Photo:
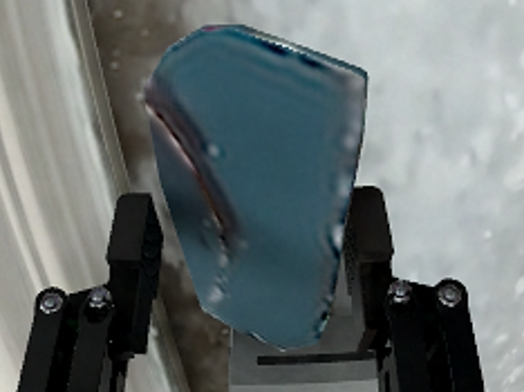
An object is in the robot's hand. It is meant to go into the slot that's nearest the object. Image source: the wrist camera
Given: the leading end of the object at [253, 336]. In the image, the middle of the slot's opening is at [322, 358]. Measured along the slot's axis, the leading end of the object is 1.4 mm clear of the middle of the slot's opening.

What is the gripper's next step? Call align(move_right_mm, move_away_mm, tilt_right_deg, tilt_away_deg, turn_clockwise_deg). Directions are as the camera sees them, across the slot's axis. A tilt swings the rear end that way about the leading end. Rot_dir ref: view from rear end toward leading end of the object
align(22.6, -3.6, 0, -1, -29)

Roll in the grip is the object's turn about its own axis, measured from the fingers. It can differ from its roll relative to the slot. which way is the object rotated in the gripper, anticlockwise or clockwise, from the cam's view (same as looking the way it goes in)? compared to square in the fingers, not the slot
clockwise

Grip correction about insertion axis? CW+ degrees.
-29°
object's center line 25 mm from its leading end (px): [254, 300]
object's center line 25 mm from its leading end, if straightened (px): [254, 301]
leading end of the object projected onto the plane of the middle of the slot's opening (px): [253, 338]
